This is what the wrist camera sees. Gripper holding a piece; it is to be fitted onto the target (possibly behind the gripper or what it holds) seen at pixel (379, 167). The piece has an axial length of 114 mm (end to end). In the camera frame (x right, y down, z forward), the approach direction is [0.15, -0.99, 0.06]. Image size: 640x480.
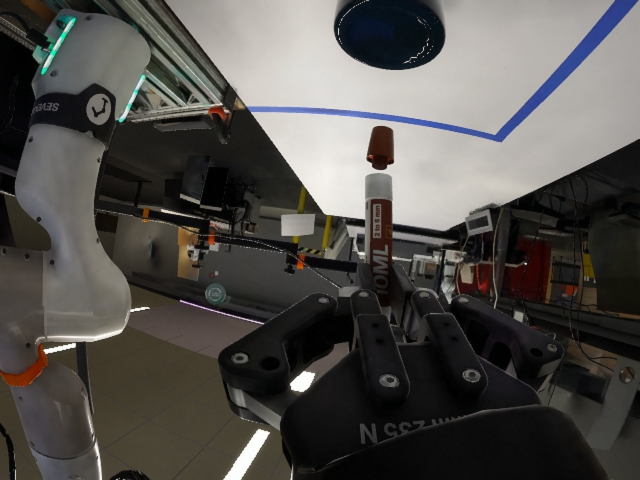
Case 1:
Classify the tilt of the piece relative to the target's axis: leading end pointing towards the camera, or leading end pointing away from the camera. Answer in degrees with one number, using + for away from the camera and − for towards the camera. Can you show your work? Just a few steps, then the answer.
If it were straight, the piece would be seen about 72° from end-on
It's seen about 70° from end-on
Its tail end leans 72 - 70 = 2° towards the camera, so its leading end points away from the camera
Answer: +2
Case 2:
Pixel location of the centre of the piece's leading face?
(378, 177)
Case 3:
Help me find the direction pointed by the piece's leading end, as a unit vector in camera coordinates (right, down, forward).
[0.04, -0.99, 0.13]
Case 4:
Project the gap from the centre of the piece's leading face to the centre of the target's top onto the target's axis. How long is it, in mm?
7.0 mm
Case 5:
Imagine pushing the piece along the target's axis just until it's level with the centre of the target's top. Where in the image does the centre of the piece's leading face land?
(379, 167)
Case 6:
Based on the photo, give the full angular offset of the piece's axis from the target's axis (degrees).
7 deg
